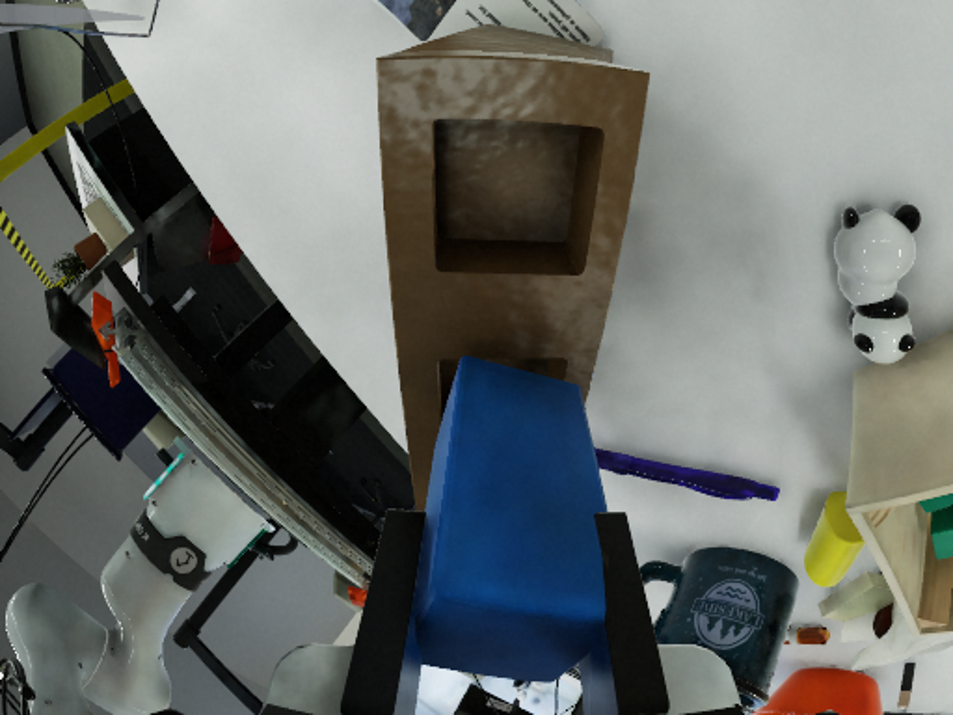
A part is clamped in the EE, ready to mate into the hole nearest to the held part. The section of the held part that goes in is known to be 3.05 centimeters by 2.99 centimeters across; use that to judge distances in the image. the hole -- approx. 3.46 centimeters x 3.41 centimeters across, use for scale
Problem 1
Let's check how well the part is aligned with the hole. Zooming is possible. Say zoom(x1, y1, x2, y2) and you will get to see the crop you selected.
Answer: zoom(250, 175, 790, 715)
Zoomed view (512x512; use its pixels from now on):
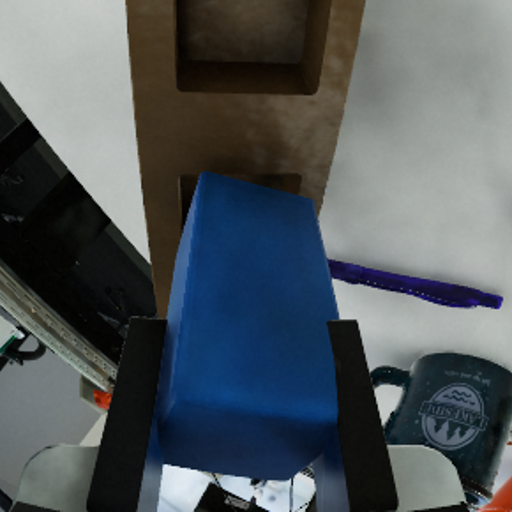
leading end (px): (241, 230)
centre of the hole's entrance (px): (237, 219)
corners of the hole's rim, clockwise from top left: (177, 174), (303, 172), (286, 254), (181, 258)
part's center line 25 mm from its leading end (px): (243, 301)
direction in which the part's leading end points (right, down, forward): [0.04, -0.52, 0.85]
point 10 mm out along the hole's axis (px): (240, 244)
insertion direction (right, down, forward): [-0.06, -0.63, 0.77]

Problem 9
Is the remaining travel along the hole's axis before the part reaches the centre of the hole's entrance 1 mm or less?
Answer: no
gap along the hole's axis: 11.6 mm
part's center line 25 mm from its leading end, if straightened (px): (252, 310)
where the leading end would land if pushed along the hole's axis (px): (237, 200)
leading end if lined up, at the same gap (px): (241, 248)

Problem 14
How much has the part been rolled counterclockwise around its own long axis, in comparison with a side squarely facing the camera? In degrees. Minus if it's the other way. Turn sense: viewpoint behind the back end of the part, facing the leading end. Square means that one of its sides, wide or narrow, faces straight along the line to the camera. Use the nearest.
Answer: -18.4

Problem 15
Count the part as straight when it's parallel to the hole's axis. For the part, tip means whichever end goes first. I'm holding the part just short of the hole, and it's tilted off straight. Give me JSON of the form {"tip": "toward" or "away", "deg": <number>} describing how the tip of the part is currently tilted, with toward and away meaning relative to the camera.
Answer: {"tip": "away", "deg": 8.4}

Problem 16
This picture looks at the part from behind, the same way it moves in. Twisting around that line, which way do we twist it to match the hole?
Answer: Counterclockwise.

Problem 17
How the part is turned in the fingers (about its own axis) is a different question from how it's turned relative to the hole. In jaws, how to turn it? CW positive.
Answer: -14.7°

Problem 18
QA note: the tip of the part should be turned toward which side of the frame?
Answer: Left

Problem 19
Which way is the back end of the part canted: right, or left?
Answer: It's canted left.

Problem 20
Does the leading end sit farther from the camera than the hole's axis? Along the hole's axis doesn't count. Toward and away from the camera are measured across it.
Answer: no

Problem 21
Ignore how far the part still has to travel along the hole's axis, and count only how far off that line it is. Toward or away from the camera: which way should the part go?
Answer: Away from the camera
